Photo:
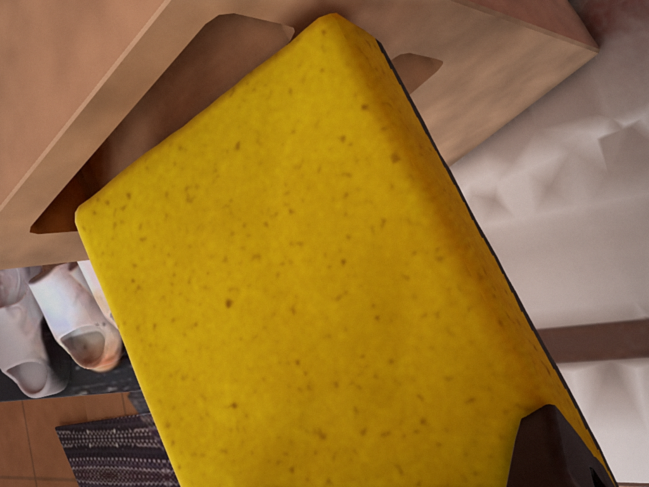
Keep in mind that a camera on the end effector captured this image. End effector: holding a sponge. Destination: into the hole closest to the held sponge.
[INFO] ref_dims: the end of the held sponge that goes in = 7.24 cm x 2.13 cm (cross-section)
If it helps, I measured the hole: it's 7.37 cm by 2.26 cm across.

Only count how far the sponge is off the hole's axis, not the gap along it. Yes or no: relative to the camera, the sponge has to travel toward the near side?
No

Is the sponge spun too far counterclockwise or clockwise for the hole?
Clockwise

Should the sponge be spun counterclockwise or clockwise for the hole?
Counterclockwise

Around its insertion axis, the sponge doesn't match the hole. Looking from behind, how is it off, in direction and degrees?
Clockwise by 11°

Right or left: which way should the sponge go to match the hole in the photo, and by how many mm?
Left, 13 mm

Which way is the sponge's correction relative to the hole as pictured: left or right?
Left

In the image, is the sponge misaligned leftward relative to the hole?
No
